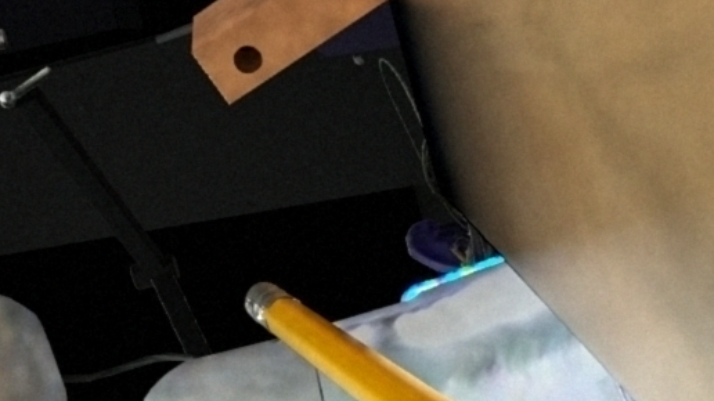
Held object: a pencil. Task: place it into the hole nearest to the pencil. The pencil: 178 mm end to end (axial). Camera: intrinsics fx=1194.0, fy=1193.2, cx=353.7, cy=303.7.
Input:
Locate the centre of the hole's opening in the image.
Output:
(247, 59)

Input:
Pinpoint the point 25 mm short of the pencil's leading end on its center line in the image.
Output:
(301, 327)

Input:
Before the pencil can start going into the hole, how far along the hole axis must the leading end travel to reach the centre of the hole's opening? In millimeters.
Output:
180 mm

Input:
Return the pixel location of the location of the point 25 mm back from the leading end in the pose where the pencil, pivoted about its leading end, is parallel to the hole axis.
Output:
(270, 366)

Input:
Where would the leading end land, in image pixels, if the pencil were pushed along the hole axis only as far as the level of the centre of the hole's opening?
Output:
(242, 47)

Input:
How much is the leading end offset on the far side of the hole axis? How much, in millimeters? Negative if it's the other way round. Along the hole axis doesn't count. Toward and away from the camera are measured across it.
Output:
-4

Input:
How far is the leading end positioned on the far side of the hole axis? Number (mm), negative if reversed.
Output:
-4

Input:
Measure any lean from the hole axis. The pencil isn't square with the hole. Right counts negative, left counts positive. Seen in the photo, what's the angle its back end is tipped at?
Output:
-14.0°

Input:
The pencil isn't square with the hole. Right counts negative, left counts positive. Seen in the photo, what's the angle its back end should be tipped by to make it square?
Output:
14.0°

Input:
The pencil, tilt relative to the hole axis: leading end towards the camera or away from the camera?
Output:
away

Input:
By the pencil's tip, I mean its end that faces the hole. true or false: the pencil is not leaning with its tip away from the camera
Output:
false
